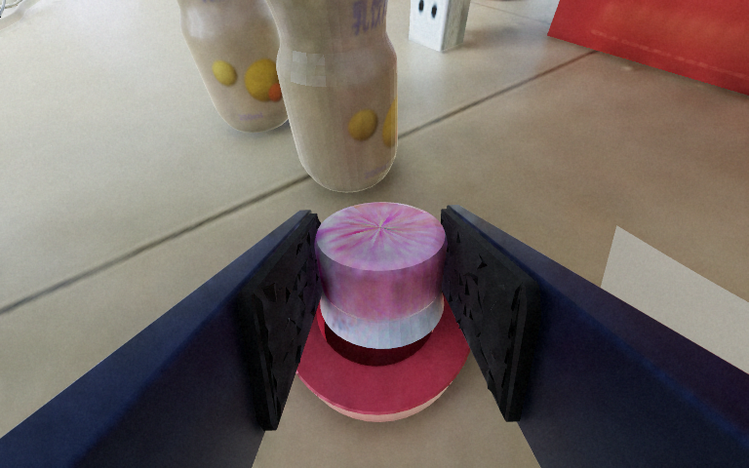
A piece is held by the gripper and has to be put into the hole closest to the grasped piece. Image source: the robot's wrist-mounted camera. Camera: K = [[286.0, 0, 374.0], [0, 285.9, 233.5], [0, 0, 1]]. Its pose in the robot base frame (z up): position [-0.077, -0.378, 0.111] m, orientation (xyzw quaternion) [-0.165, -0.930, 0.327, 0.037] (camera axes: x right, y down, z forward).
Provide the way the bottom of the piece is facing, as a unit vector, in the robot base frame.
[0.12, 0.31, -0.94]

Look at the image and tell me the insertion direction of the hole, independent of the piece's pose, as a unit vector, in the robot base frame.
[0.00, 0.00, -1.00]

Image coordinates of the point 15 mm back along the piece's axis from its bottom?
[381, 257]

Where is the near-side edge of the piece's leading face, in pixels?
[386, 348]

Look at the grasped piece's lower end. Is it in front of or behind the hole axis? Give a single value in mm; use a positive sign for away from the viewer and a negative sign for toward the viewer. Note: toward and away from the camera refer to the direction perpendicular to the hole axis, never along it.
-2.0

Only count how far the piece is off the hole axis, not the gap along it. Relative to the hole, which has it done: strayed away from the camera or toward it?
toward

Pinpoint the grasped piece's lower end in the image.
[381, 295]

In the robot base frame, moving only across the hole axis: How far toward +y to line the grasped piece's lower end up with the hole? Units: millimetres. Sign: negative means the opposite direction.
-2.4

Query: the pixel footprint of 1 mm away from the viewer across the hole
2.7

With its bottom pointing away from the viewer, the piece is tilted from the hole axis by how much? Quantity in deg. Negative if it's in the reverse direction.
-19

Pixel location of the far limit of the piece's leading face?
[378, 258]

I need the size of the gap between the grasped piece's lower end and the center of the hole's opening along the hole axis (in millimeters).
8.6 mm

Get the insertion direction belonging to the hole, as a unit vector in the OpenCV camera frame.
[0.04, 0.62, 0.78]

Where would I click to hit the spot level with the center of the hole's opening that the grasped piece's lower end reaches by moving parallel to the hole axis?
[382, 306]

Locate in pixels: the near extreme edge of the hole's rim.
[380, 366]

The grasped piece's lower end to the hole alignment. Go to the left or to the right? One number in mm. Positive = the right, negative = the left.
-1.8

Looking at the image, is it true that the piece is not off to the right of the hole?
No

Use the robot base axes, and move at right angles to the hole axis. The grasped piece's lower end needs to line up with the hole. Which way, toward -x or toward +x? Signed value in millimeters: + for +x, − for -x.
1.2

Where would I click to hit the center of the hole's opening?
[376, 301]

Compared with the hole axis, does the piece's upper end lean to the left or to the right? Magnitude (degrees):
right, 2 degrees
